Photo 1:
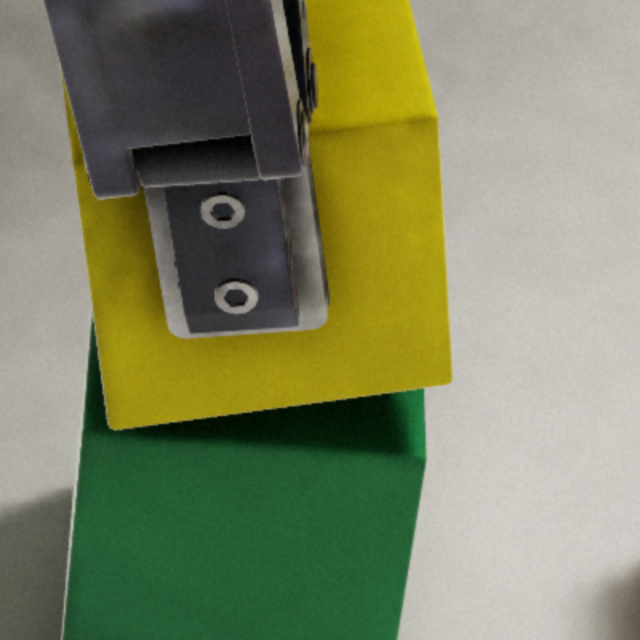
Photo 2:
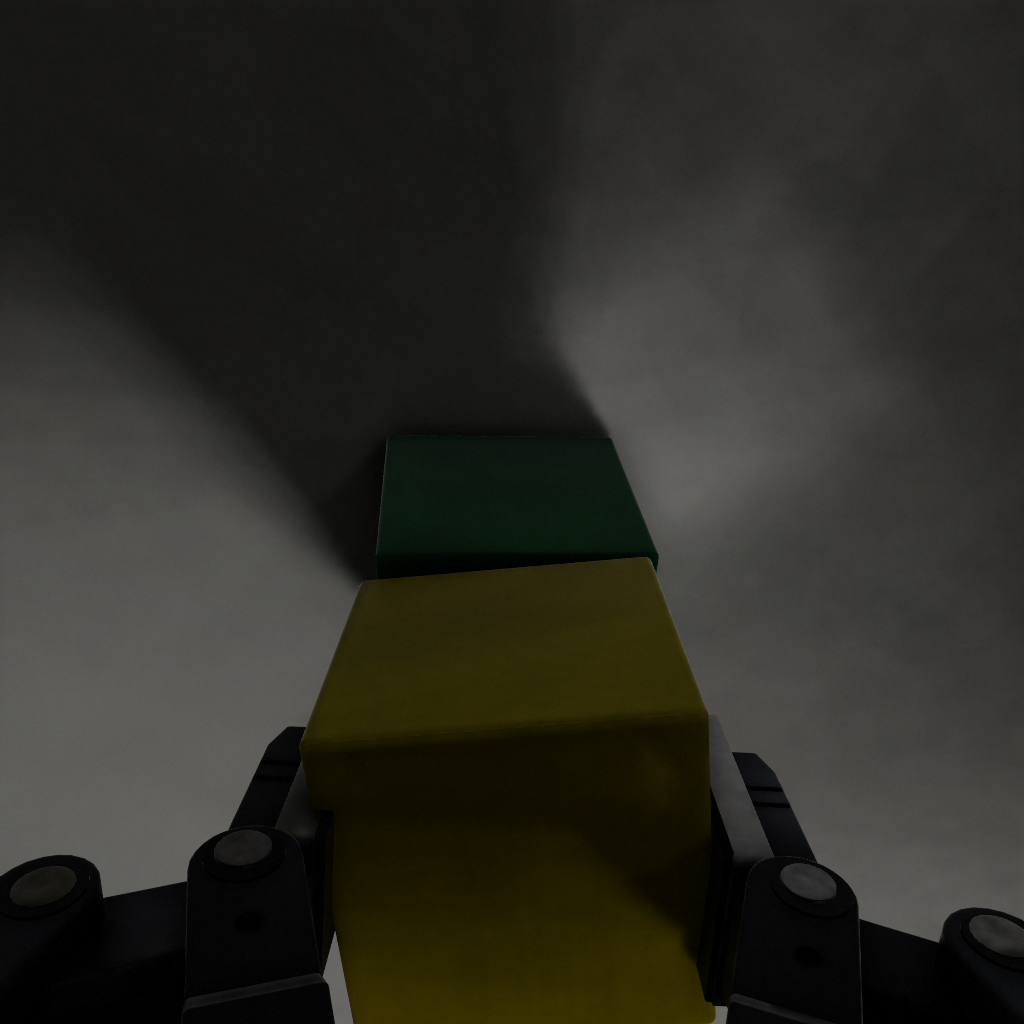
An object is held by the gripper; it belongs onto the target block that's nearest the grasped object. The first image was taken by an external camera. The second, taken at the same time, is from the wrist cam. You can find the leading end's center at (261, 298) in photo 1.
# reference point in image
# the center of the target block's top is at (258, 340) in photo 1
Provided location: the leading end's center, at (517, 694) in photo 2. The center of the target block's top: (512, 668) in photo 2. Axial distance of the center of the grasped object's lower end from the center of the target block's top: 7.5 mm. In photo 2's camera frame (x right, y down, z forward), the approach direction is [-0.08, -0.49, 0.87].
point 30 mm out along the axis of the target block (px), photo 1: (279, 173)
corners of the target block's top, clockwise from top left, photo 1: (97, 228), (422, 258), (429, 460), (81, 430)
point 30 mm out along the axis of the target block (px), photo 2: (527, 790)
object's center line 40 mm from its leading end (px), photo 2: (519, 846)
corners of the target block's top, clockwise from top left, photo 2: (373, 554), (661, 554), (630, 763), (380, 769)
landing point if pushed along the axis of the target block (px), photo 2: (514, 667)
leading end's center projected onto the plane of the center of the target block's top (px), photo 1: (256, 339)
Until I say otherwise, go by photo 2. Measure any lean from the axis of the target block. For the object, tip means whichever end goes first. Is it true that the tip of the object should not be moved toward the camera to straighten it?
No
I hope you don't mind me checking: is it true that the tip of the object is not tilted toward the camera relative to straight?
Yes
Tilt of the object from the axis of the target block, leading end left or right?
right
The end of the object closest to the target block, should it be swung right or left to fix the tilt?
It should be swung left.
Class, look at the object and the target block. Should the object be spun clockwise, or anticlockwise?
clockwise
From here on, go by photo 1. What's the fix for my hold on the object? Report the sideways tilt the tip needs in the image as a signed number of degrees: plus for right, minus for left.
-10°
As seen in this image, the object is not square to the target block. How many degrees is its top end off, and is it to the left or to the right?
10 degrees, to the left
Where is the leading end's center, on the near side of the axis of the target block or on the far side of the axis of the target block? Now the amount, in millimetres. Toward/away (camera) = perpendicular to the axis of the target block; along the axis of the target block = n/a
far side, 0.2 mm
